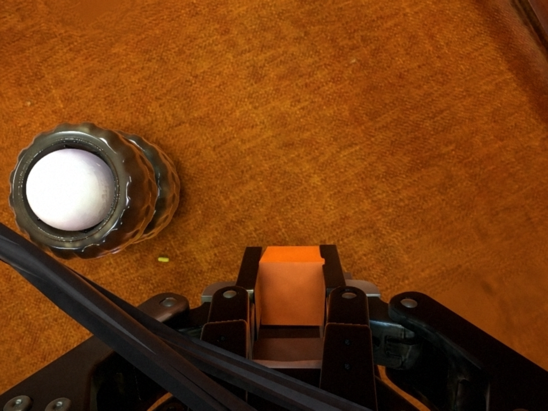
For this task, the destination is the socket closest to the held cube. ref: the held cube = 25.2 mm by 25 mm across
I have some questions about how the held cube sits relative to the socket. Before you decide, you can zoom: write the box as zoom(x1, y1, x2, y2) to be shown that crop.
zoom(210, 180, 390, 360)
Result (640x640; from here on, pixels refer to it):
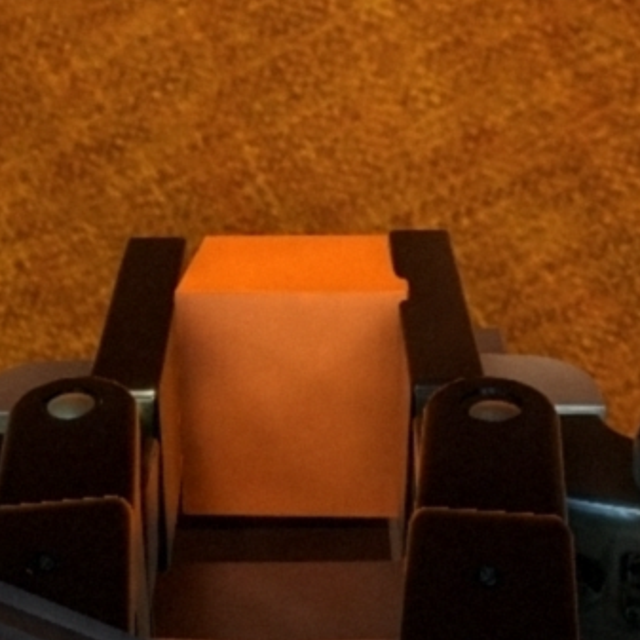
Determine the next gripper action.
Tilt the held cube's tail end 9° to the near side, pivoting on its leading end. Roll it 3° counterclockwise, as seen from its tail end. Move the held cube 4.3 mm left. Then guide it straight in.
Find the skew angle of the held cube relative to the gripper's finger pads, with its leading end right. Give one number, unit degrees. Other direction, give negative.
1
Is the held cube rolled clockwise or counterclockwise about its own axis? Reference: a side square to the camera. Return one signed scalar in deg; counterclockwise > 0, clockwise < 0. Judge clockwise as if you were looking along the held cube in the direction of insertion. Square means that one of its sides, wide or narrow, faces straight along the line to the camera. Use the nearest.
-4
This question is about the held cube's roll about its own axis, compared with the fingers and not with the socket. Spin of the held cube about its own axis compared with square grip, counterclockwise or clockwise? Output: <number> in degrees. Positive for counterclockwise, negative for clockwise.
-3
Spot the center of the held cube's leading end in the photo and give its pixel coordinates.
(304, 471)
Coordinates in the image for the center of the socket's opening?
(268, 487)
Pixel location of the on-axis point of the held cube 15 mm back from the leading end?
(300, 348)
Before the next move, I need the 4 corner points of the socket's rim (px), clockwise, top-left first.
(156, 426), (387, 422), (401, 560), (130, 563)
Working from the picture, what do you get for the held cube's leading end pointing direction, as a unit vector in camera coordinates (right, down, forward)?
[0.04, 0.99, 0.14]
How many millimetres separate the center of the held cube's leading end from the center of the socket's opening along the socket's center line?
2.1 mm
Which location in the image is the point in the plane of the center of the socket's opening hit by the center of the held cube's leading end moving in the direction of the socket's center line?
(305, 487)
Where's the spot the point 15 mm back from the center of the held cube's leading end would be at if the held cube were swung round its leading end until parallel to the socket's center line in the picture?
(300, 355)
